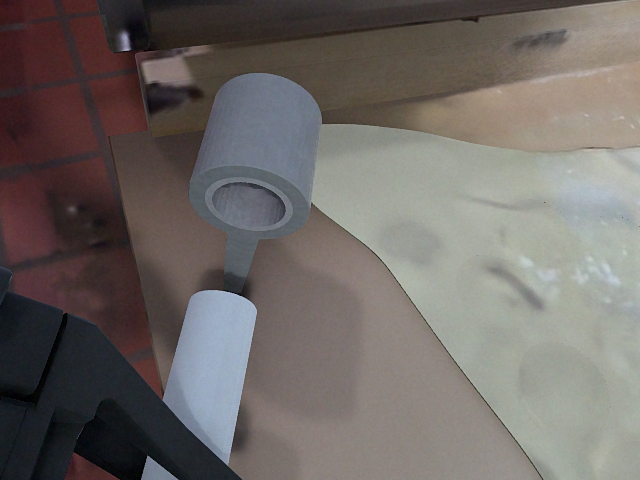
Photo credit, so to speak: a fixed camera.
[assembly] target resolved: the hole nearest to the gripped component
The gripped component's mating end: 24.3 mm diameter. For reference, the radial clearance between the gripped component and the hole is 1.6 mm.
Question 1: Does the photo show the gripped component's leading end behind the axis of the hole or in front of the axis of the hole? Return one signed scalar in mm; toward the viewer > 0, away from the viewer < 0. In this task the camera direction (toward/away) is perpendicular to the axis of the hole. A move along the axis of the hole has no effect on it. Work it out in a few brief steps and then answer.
Leading end at (223, 305), hole at (248, 205)
Gap along the axis ≈ 34.7 mm
Pushed straight in, it lands at (240, 227)
Its miss has a component of 22.4 px away from the viewer
Scale that way ≈ 1.47 px/mm
Offset = 22.4 / 1.47 = 15.2 mm
Answer: -15.2
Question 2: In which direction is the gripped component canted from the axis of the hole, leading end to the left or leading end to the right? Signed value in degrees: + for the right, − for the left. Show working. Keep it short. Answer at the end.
Leading end at (223, 305)
30 mm back along its center line: (205, 387)
If it were straight, that would be at (205, 387)
The difference has a component of 0.8 px to the left
At about 3.08 px/mm, that's 0.8 / 3.08 = 0.3 mm
Its rear end leans asin(0.3 / 30) = 1° that way, so its leading end points to the right
Answer: 1
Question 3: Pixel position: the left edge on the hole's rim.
(212, 197)
